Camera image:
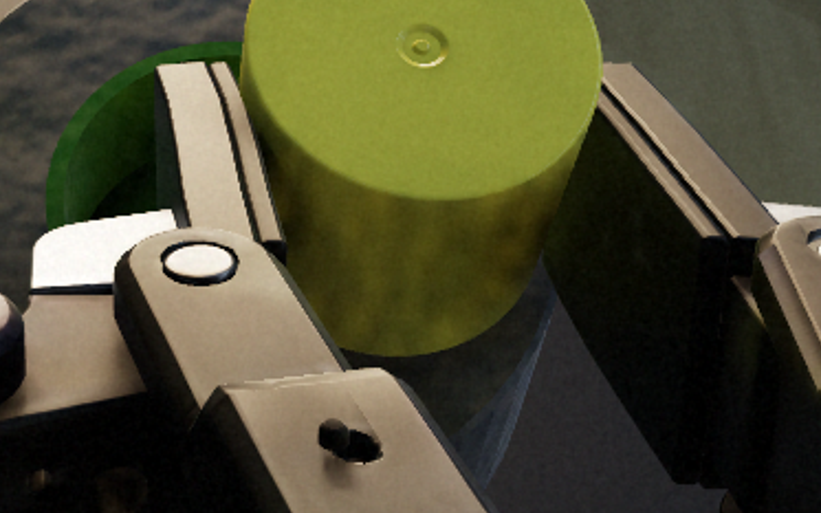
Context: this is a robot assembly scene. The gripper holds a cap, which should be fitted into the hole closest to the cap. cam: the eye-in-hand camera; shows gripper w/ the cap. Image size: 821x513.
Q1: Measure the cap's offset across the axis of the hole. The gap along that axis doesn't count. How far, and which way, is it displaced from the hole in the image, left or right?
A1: 15.0 mm right

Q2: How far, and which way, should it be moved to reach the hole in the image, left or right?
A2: 15.0 mm left

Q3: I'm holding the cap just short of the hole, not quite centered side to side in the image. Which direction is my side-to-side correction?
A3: Leftward.

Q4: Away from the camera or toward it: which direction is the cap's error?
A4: Toward the camera.

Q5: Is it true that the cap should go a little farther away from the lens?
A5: Yes

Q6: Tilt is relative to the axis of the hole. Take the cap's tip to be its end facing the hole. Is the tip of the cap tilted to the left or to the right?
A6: The tip is tilted to the left.

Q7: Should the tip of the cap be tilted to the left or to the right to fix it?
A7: The tip should be tilted to the right.
